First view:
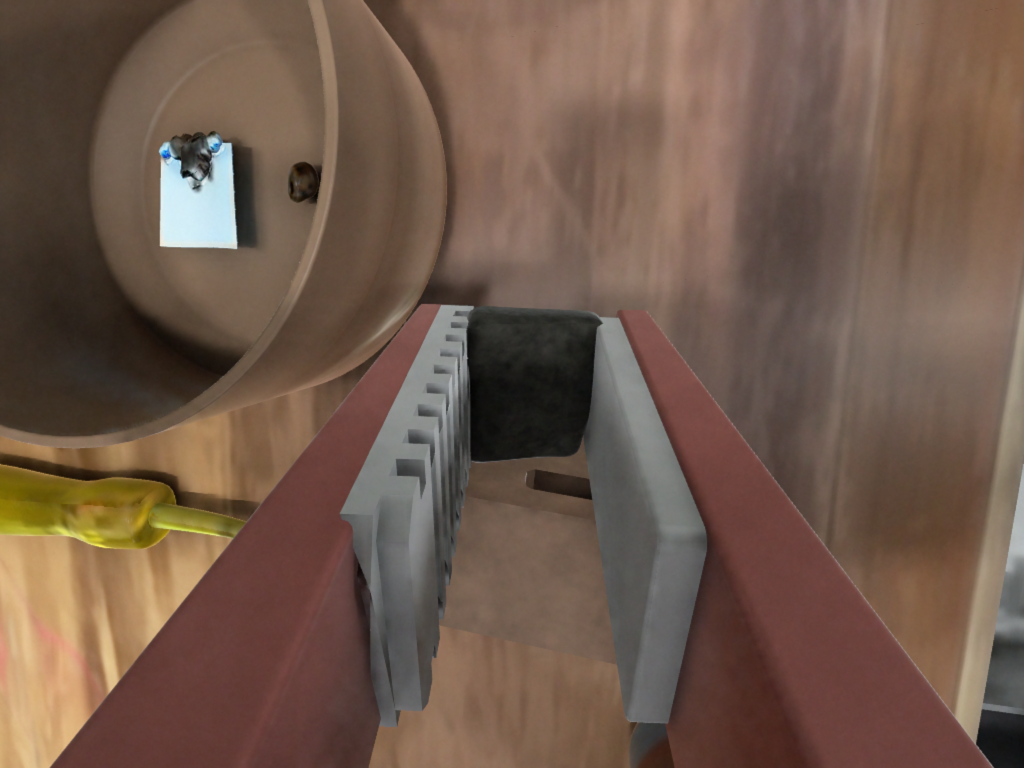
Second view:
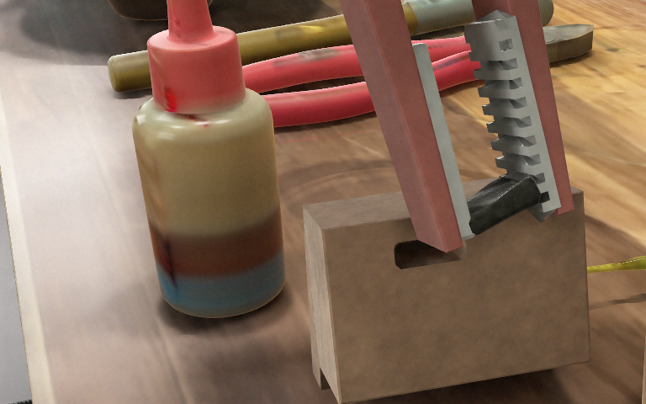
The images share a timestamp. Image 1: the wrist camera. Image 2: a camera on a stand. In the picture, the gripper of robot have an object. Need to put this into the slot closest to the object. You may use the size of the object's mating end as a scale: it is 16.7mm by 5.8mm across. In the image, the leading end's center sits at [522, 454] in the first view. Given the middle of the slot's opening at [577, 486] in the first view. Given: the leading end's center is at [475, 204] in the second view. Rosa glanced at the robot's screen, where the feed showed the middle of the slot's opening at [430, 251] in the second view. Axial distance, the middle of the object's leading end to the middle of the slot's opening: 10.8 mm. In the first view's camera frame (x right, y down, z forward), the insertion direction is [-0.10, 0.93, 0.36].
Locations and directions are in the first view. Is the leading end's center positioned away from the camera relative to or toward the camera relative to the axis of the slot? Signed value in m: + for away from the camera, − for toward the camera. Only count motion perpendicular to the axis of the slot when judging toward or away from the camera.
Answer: -0.0121
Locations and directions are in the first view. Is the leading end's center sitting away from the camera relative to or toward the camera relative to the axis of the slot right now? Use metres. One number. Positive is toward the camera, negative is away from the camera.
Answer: 0.0121
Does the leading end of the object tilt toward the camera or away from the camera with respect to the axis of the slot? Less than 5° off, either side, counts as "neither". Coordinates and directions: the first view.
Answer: Away
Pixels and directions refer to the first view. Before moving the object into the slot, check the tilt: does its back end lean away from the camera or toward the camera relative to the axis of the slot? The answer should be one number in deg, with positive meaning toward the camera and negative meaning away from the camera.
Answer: 11
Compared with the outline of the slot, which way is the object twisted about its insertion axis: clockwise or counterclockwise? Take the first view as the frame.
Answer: It's twisted counterclockwise.
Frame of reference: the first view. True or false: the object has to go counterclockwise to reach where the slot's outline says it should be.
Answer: False.
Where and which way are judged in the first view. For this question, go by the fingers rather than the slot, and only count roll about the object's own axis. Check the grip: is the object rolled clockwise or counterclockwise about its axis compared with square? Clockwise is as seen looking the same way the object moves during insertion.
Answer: Counterclockwise
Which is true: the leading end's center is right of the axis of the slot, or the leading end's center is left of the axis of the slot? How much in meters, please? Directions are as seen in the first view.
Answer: Left, 0.0088 m
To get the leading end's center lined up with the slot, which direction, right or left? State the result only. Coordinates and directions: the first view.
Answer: Right
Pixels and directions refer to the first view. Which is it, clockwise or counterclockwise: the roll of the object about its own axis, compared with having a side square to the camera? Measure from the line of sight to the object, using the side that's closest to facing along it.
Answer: Counterclockwise
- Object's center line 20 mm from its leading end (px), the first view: [539, 323]
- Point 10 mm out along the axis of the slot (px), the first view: [586, 431]
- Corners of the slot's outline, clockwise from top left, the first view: [528, 467], [630, 486], [631, 507], [521, 487]
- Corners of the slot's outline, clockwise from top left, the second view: [393, 243], [465, 232], [467, 259], [395, 270]
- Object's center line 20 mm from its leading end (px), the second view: [502, 208]
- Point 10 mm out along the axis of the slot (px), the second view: [443, 262]
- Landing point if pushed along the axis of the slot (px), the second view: [460, 194]
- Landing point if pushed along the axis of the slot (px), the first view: [514, 520]
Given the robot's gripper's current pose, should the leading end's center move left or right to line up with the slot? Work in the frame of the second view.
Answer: Left
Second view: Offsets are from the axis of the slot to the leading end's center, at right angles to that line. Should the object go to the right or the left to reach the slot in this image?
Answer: The left
